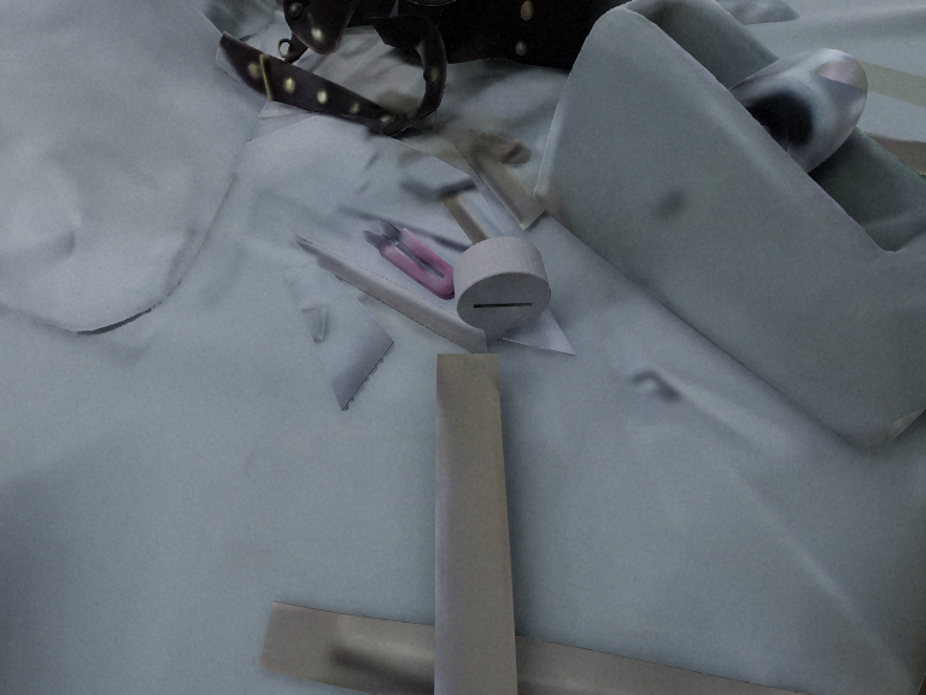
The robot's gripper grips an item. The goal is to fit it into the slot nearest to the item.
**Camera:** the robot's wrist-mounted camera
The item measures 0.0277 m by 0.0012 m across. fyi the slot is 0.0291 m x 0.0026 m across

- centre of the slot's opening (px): [503, 305]
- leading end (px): [467, 353]
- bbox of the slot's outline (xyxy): [473, 302, 533, 307]
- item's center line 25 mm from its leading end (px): [469, 407]
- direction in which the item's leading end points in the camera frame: [-0.02, -0.91, 0.42]
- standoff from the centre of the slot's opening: 23.2 mm
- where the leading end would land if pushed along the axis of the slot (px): [463, 311]
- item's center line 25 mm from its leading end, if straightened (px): [472, 406]
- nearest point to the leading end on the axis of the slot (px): [510, 346]

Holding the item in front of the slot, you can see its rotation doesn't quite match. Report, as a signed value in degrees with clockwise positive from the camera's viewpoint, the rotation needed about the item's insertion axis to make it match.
+5.5 degrees

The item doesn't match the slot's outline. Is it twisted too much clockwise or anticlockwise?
anticlockwise

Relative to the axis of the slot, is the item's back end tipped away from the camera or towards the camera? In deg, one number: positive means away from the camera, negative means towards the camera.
3.7

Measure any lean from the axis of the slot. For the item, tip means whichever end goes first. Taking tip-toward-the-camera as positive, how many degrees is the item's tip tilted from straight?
3.7 degrees

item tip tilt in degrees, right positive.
3.9

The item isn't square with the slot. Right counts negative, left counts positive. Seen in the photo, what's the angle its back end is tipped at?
3.9°

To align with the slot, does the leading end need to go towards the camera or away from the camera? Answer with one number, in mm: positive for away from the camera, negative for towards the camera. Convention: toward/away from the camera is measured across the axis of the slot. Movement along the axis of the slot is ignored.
-0.2

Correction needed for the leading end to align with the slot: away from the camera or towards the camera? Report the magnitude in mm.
0.2 mm towards
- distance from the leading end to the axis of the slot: 19.7 mm
